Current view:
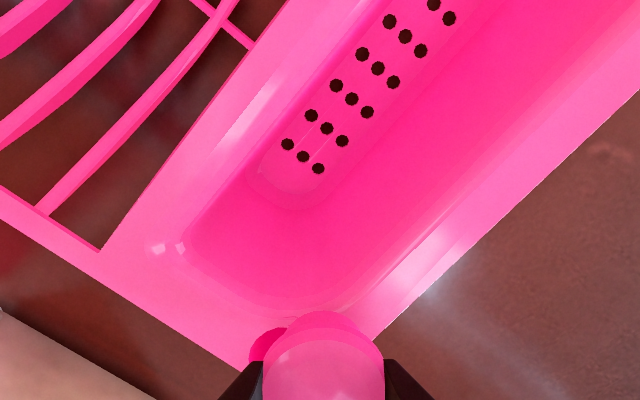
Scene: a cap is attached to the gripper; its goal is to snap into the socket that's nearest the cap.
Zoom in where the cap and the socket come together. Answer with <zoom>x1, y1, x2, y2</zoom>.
<zoom>210, 110, 500, 400</zoom>
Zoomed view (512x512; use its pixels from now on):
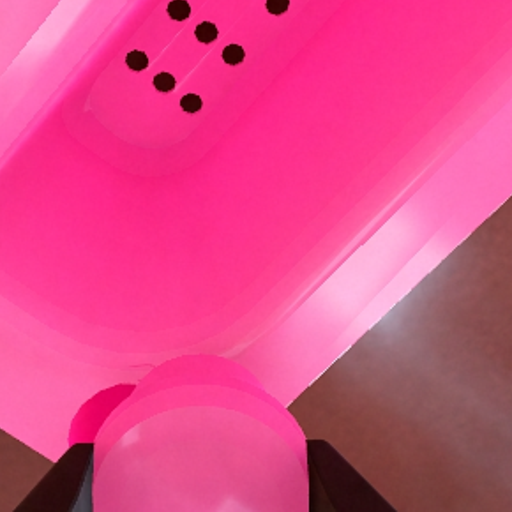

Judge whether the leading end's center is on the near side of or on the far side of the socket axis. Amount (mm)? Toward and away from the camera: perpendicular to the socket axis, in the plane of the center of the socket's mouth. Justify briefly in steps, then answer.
Leading end at [199, 423], socket at [144, 442]
Gap along the axis ≈ 6.4 mm
Pushed straight in, it lands at [199, 396]
Its miss has a component of 47.4 px to the near side
Scale that way ≈ 5.26 px/mm
Offset = 47.4 / 5.26 = 9.0 mm
Answer: near side, 9.0 mm

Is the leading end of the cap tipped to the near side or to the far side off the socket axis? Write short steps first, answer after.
If it were straight, the cap would be seen about 39° from end-on
It's seen about 29° from end-on
Its back end leans 39 - 29 = 10° to the near side, so its leading end points to the far side
Answer: far side

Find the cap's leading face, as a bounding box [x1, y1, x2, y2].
[124, 353, 274, 490]

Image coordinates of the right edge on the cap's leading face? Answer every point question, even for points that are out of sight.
[274, 426]

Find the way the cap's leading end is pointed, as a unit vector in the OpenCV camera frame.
[0.00, -0.20, 0.98]

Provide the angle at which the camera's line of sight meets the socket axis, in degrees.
40 deg

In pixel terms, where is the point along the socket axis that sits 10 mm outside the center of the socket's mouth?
[141, 488]

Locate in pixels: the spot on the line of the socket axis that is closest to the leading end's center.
[142, 470]
